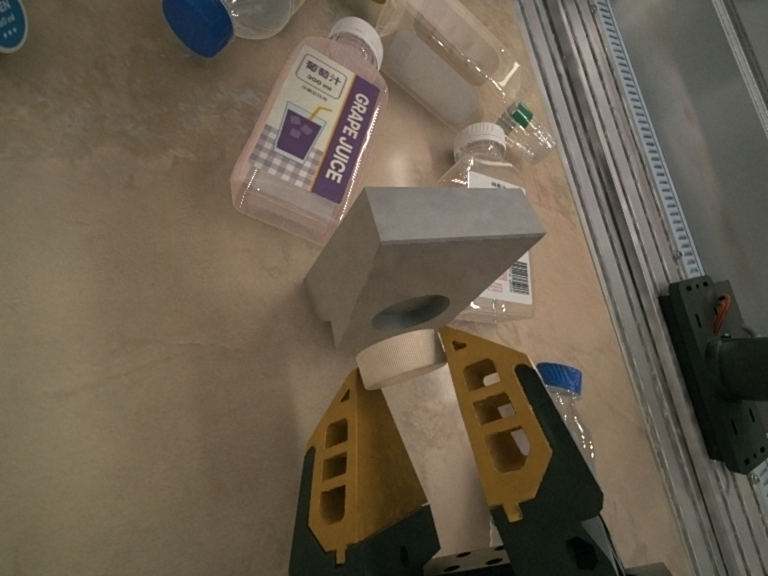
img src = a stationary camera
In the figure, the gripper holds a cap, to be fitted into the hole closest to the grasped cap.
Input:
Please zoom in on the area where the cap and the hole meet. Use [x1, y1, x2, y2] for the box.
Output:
[290, 230, 520, 460]
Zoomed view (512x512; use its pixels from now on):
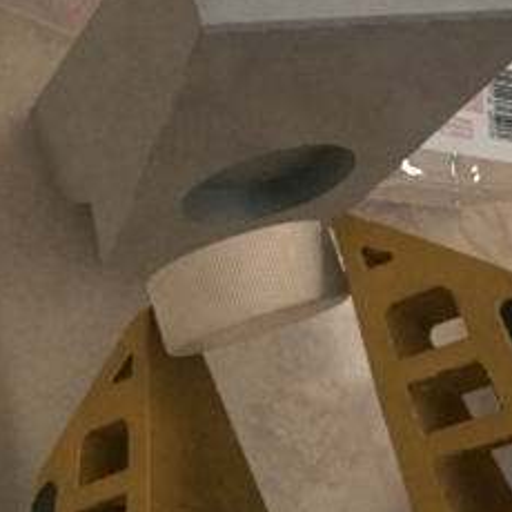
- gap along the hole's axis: 12 mm
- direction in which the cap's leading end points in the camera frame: [-0.29, -0.88, 0.37]
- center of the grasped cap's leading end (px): (238, 257)
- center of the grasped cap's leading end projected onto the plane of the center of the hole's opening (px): (222, 198)
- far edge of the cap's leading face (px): (245, 272)
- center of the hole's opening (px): (269, 187)
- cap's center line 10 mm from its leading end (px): (255, 308)
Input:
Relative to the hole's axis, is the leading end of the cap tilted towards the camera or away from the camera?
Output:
towards
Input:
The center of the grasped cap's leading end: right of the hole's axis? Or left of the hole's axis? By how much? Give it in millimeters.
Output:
10 mm left
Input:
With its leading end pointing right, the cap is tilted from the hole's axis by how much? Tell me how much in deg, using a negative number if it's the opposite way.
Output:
-2.4
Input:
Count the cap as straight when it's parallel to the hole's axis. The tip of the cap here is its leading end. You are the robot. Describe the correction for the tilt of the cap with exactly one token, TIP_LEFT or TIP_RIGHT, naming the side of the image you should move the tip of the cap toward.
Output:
TIP_RIGHT
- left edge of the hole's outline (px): (181, 213)
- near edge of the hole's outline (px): (262, 153)
